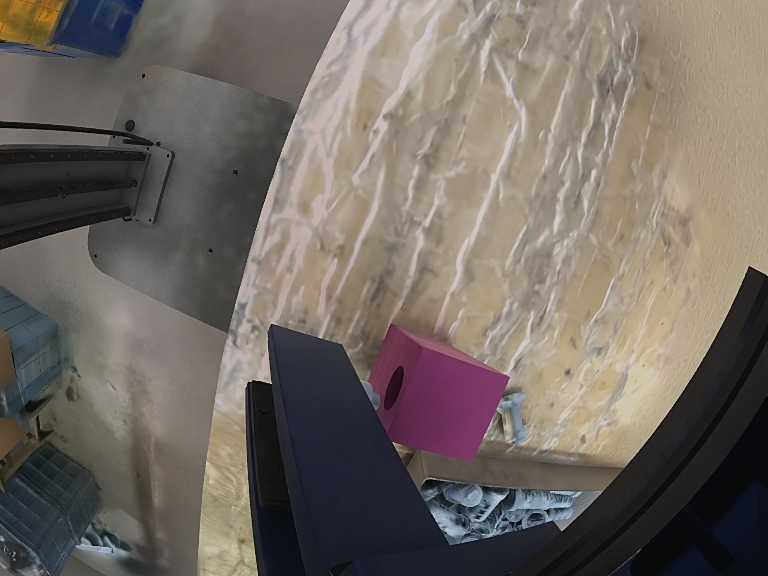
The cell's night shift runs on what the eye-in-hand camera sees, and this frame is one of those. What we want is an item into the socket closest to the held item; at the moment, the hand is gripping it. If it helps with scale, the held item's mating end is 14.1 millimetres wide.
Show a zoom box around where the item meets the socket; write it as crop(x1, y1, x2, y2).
crop(310, 310, 470, 470)
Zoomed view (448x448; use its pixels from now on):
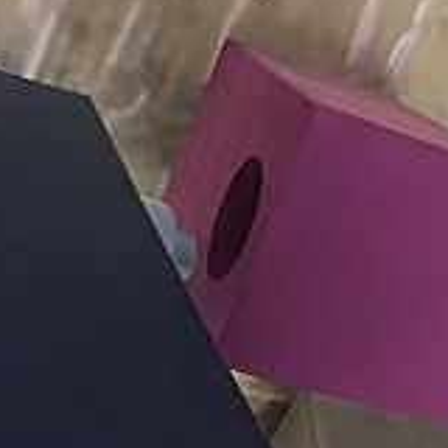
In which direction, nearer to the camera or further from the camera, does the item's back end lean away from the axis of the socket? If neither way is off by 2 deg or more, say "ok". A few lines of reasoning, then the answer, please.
If it were straight, the item would be seen about 76° from end-on
It's seen about 68° from end-on
Its back end leans 76 - 68 = 8° nearer to the camera, so its leading end points further from the camera
So: Nearer
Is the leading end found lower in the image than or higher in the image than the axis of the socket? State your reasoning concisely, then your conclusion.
Leading end at (183, 266), socket at (233, 219)
Gap along the axis ≈ 4.0 mm
Pushed straight in, it lands at (211, 275)
Its miss has a component of 59.9 px toward the bottom of the picture
Scale that way ≈ 7.67 px/mm
Offset = 59.9 / 7.67 = 7.8 mm
So: Lower
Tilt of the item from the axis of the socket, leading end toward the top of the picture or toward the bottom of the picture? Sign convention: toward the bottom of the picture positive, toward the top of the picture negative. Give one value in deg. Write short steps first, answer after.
Leading end at (183, 266)
10 mm back along its center line: (112, 244)
If it were straight, that would be at (110, 241)
The difference has a component of 1.2 px toward the bottom of the picture
At about 7.82 px/mm, that's 1.2 / 7.82 = 0.2 mm
Its back end leans asin(0.2 / 10) = 1° that way, so its leading end points toward the top of the picture
So: -1
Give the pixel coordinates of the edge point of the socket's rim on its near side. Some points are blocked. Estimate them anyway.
(253, 223)
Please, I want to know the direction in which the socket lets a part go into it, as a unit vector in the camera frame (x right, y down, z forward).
[0.92, 0.37, 0.15]
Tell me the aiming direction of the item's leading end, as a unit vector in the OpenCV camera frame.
[0.88, 0.38, 0.28]
